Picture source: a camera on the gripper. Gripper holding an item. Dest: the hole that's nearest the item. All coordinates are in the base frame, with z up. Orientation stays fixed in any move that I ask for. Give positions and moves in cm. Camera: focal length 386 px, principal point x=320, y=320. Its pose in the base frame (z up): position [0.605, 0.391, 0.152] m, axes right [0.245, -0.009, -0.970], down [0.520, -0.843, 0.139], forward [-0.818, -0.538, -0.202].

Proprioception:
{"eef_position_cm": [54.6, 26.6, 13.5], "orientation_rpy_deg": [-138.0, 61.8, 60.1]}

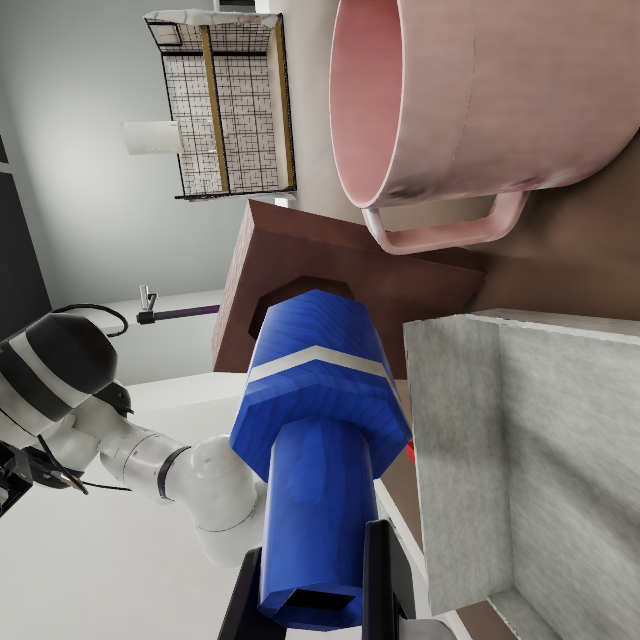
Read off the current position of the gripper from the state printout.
[54.6, 26.6, 13.5]
